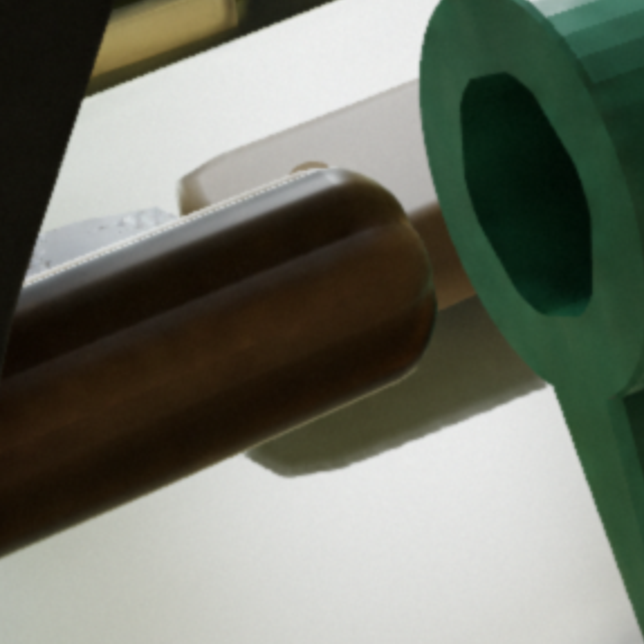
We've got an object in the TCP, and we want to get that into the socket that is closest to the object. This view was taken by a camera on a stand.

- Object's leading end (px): (412, 244)
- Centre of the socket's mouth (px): (524, 196)
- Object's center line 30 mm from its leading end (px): (132, 374)
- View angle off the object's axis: 72 degrees
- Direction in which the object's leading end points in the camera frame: [0.89, -0.41, 0.19]
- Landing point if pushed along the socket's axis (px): (508, 209)
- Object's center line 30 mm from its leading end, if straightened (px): (125, 348)
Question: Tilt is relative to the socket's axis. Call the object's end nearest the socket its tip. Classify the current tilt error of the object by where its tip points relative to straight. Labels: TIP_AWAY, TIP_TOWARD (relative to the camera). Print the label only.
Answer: TIP_TOWARD
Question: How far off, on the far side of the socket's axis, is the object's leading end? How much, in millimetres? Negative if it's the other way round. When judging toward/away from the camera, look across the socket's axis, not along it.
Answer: 4.5
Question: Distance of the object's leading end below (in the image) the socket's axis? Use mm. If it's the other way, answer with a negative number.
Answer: 0.7
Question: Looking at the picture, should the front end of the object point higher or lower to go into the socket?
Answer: lower
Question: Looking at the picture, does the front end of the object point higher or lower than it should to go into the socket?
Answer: higher
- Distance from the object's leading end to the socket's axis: 4.5 mm
